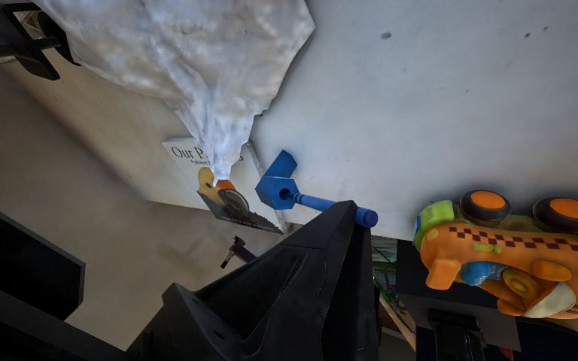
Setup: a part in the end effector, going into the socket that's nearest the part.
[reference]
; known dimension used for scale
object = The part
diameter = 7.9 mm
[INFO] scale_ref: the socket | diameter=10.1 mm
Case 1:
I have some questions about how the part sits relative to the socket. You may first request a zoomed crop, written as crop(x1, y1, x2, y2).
crop(220, 150, 320, 250)
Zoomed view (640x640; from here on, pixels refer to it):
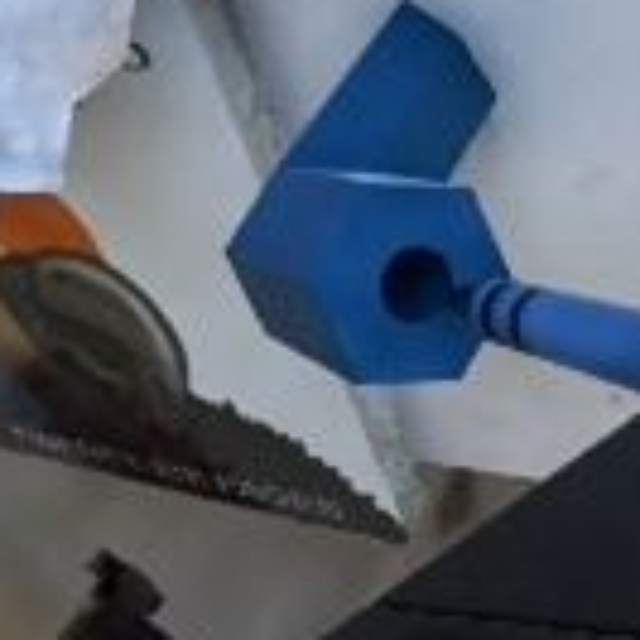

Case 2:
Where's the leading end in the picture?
[457, 298]

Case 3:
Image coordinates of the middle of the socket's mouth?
[416, 285]

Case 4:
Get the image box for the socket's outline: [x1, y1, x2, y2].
[381, 246, 451, 323]

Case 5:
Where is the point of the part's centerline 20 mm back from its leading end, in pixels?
[527, 318]

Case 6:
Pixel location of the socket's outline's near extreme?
[382, 274]

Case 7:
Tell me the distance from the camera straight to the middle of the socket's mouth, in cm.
15.9 cm

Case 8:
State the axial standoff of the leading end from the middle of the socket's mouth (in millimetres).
0.8

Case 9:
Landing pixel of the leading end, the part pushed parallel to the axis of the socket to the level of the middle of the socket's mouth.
[454, 297]

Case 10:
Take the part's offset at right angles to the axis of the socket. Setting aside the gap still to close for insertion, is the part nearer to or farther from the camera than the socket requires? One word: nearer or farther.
farther

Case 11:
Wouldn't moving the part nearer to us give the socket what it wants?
Yes

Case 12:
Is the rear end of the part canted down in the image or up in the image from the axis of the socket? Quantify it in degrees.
0.9° up

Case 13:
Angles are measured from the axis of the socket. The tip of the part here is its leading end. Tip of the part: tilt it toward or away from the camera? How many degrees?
Toward, 3.5°
